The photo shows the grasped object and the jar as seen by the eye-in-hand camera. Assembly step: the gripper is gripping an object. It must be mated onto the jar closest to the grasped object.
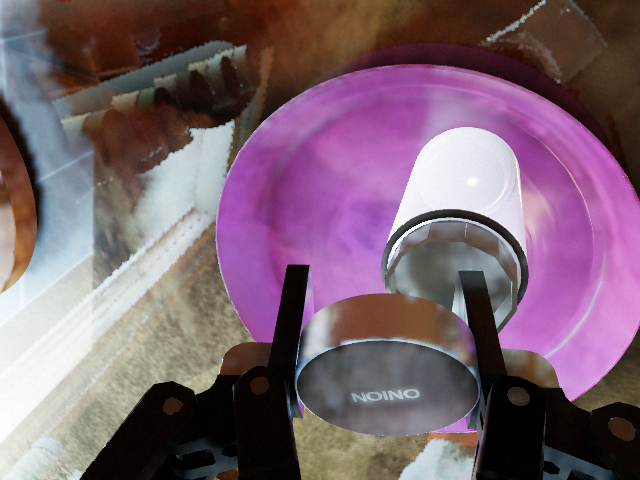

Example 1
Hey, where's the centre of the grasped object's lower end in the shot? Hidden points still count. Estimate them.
(385, 349)

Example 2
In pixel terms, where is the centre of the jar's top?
(448, 294)

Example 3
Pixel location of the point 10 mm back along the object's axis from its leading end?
(385, 384)

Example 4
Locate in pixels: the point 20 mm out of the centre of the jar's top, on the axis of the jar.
(442, 338)

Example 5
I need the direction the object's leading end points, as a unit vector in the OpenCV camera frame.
[0.09, -0.69, 0.72]

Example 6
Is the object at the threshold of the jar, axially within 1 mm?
No

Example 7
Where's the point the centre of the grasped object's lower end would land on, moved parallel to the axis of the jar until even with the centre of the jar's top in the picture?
(401, 289)

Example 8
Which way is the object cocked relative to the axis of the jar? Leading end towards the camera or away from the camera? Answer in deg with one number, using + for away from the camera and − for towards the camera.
-14

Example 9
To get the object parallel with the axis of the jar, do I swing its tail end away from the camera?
No

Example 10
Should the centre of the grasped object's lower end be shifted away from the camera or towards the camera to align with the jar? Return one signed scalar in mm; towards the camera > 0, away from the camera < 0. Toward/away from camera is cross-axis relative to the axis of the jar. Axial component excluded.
2

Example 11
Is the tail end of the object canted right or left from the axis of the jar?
Right

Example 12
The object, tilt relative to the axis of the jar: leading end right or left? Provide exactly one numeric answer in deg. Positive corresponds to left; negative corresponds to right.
11

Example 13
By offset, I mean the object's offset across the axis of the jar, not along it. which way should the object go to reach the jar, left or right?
right

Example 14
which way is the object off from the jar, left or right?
left
